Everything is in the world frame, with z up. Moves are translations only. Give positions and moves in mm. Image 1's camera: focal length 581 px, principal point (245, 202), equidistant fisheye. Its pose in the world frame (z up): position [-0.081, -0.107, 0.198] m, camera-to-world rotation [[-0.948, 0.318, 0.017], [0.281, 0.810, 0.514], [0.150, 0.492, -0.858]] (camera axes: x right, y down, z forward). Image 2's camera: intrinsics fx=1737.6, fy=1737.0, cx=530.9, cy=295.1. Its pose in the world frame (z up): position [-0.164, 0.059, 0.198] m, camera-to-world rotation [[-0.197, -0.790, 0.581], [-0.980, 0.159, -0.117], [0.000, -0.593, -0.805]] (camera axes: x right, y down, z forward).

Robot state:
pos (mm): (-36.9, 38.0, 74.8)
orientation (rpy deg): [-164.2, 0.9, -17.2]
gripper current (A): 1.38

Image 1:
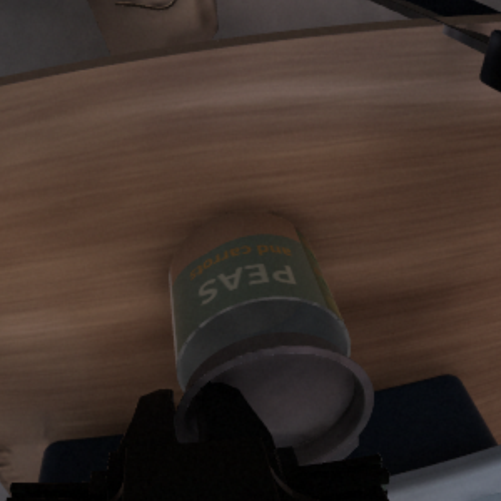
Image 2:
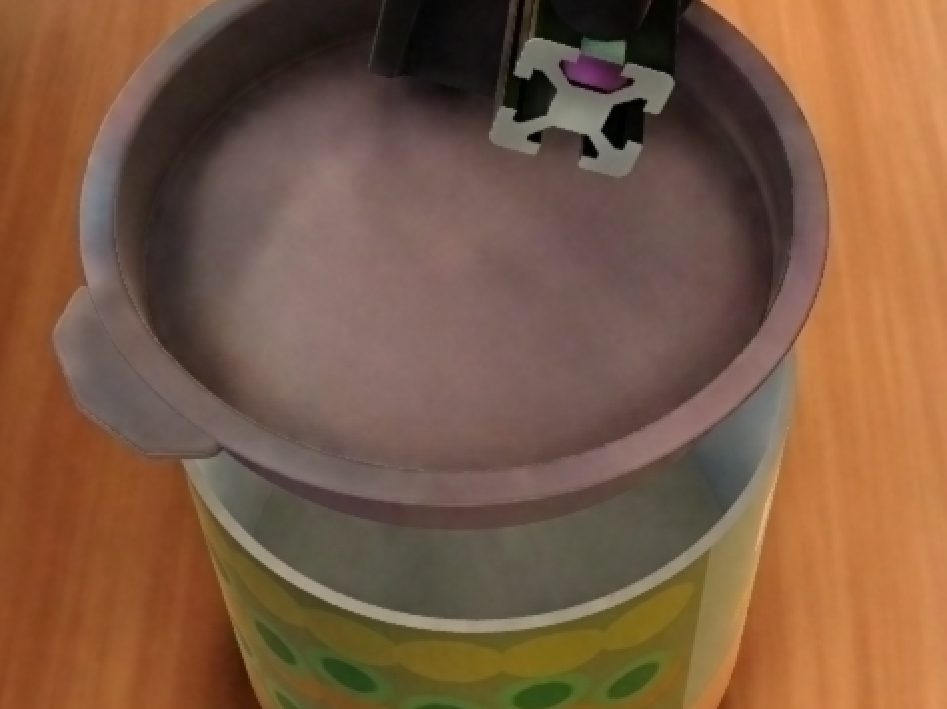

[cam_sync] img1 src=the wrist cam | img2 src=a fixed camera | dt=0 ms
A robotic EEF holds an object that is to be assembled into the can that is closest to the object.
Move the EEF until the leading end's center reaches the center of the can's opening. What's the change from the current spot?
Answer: (-1.0, -1.6, -13.9)
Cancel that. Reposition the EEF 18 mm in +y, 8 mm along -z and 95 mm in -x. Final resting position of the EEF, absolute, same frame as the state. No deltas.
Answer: (-131.9, 56.0, 66.8)
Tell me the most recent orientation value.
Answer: [-164.2, 0.9, -17.2]
